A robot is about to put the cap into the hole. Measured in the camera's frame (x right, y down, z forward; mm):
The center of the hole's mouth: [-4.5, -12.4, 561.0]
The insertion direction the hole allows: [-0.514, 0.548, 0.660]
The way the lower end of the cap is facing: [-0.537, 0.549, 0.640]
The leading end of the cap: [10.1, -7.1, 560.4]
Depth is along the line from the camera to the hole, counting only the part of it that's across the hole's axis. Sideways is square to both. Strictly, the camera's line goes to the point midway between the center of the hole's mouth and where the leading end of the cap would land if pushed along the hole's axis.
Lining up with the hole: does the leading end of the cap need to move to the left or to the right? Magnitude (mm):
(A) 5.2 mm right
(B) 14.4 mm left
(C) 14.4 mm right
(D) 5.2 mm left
B

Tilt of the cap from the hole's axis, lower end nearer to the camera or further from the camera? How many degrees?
1° nearer

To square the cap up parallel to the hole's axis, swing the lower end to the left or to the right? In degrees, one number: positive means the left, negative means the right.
-1
